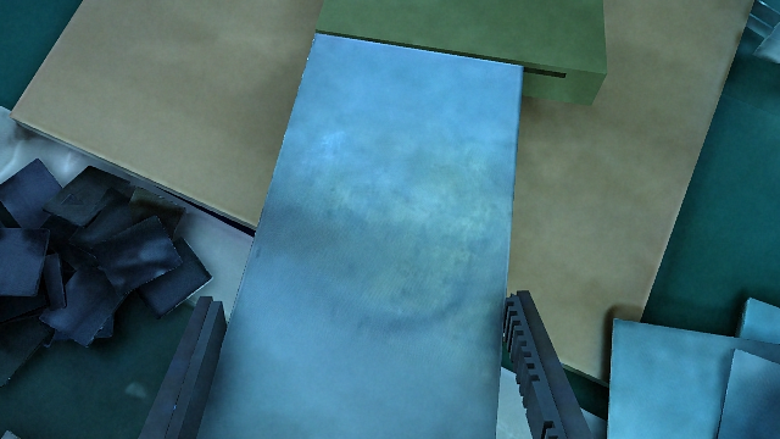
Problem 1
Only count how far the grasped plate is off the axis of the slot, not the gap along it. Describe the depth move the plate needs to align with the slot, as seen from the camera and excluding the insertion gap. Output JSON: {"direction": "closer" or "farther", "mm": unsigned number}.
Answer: {"direction": "farther", "mm": 4.8}
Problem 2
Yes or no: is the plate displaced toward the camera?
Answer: Yes
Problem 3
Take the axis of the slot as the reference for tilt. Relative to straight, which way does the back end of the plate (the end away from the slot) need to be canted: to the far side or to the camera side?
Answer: Camera side
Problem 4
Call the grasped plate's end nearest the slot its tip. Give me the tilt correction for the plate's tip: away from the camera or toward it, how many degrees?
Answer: Away from the camera, 4°
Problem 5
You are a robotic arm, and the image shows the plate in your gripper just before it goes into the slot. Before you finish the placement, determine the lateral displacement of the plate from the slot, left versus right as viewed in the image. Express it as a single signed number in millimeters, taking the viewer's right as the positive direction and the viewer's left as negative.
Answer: -16.6 mm
